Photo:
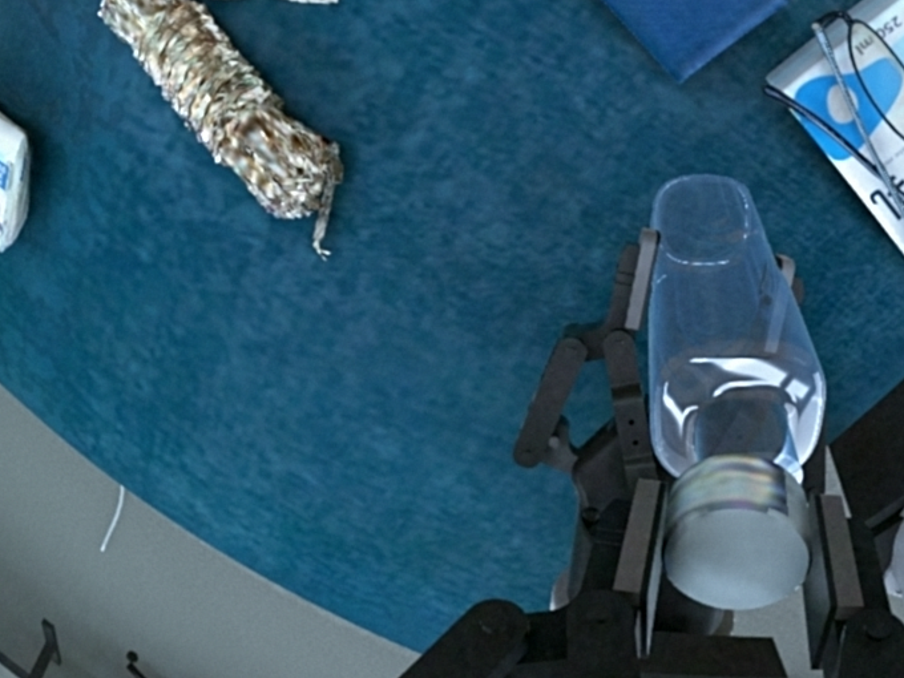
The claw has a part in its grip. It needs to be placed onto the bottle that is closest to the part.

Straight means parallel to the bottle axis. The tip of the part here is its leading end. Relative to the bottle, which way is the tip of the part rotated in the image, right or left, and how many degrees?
Right, 5.8 degrees

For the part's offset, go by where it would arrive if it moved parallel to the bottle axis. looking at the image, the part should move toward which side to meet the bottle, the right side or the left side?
the right side

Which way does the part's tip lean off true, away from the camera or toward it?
Away

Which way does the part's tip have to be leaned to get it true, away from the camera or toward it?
Toward
